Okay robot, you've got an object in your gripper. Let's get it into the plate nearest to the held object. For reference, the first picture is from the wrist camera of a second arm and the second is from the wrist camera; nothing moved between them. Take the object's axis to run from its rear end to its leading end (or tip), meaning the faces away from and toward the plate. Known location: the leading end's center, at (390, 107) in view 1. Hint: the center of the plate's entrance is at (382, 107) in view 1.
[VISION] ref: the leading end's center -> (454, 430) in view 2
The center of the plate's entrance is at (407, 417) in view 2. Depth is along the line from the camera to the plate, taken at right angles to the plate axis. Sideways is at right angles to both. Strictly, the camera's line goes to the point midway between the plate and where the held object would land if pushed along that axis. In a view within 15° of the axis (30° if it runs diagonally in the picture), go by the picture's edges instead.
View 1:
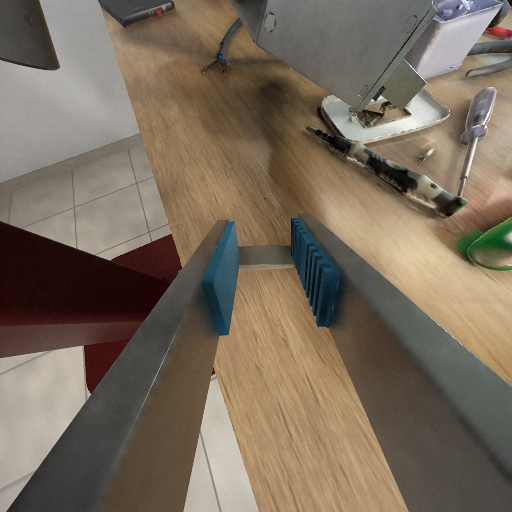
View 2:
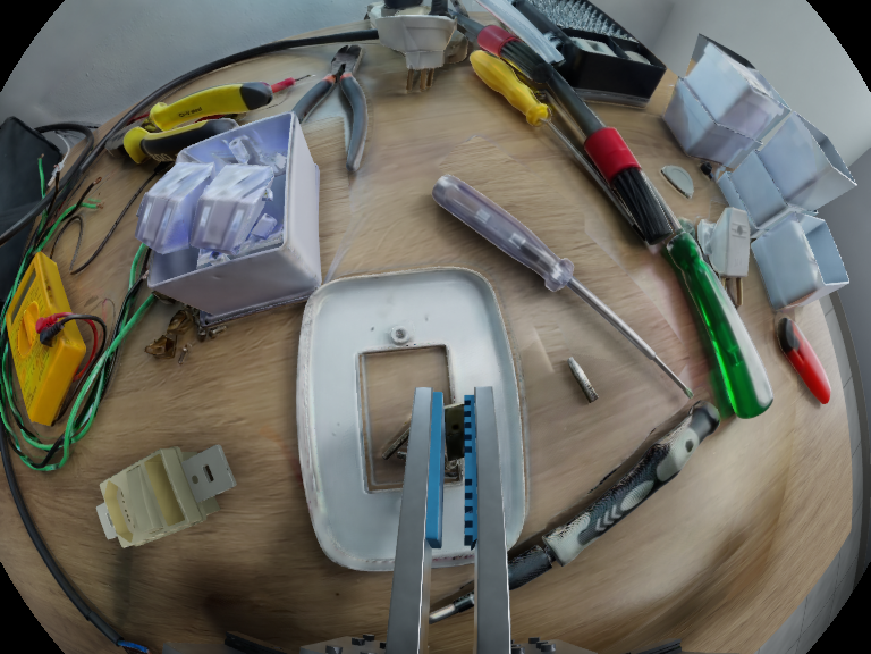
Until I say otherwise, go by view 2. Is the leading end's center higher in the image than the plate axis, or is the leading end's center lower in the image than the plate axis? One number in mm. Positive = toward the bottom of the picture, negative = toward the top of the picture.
5

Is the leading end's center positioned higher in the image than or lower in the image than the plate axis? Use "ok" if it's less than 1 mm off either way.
lower

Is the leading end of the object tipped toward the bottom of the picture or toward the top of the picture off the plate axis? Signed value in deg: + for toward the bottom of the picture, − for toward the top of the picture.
-9
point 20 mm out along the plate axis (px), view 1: (394, 84)
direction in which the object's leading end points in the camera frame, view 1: [0.22, 0.33, 0.92]
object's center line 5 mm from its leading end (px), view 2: (455, 432)
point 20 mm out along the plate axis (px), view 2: (405, 415)
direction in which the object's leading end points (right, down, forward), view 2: [-0.01, 0.14, 0.99]
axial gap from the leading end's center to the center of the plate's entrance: 9 mm
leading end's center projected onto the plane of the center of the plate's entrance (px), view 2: (452, 429)
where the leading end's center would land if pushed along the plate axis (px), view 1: (385, 117)
